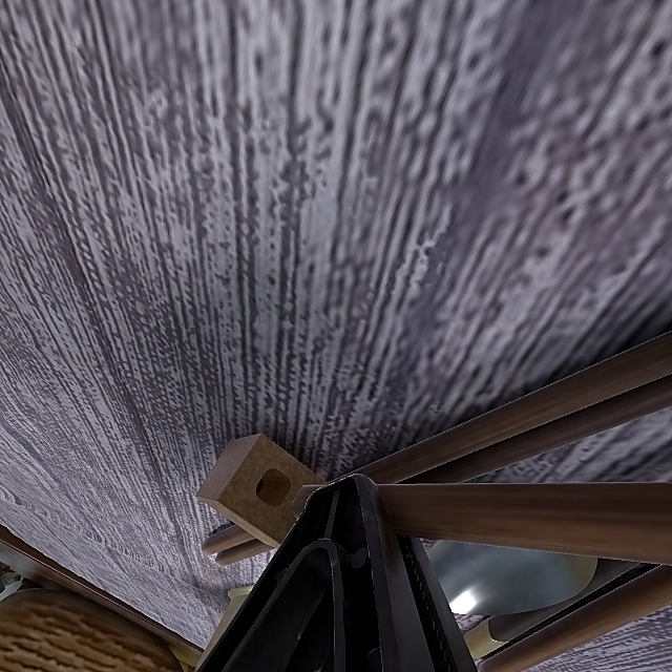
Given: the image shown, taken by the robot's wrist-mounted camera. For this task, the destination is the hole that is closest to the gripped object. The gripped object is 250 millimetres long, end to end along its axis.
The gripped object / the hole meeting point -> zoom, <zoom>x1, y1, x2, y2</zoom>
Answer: <zoom>210, 440, 340, 570</zoom>
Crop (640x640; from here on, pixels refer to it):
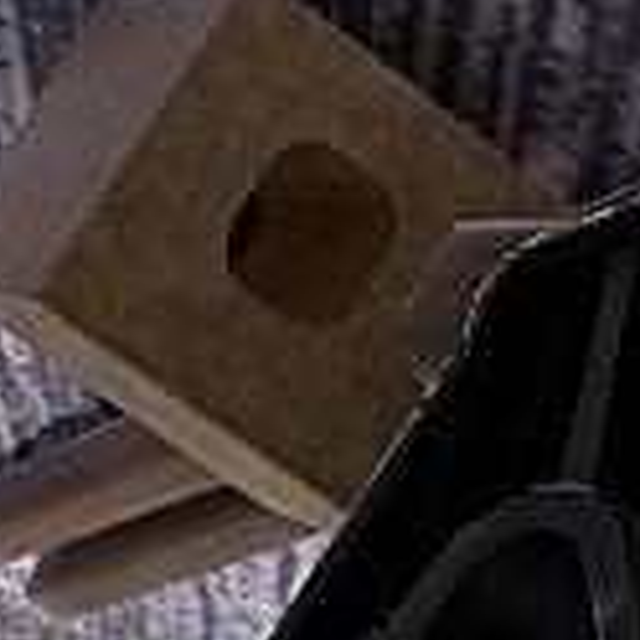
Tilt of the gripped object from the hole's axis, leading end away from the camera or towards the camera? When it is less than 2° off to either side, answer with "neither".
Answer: towards
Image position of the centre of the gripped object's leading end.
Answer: (467, 319)
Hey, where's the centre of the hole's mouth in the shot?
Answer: (313, 234)
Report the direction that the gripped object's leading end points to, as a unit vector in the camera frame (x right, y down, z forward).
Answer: [-0.66, 0.27, 0.71]
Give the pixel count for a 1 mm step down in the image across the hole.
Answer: 20.0
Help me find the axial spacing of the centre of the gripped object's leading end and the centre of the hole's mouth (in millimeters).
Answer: 21 mm
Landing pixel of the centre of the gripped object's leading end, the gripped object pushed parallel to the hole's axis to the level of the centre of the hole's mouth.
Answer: (299, 293)
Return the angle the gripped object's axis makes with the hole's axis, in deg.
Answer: 11.8°
